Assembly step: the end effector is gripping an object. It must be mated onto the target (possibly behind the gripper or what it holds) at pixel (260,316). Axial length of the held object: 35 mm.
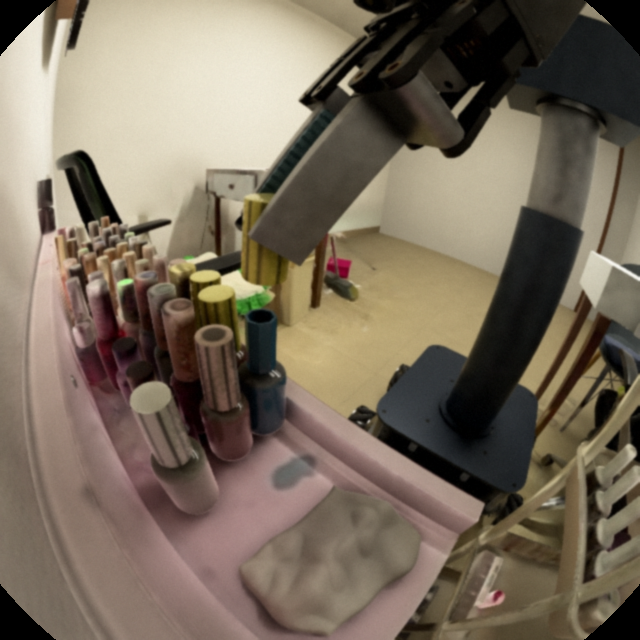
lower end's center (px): (264,275)
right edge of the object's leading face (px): (288,276)
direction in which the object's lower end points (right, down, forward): [-0.14, 0.82, 0.56]
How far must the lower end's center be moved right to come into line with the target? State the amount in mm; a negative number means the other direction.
-1.6
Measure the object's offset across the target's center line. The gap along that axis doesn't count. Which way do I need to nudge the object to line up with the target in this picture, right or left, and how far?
Left, 1.6 mm
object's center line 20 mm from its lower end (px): (267,232)
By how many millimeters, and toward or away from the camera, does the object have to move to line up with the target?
3.4 mm away from the camera.
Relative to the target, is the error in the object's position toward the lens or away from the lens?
Toward the lens
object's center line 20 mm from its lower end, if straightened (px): (266,231)
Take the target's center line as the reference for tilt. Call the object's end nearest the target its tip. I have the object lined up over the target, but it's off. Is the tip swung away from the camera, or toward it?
Away from the camera.
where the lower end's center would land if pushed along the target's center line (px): (263,319)
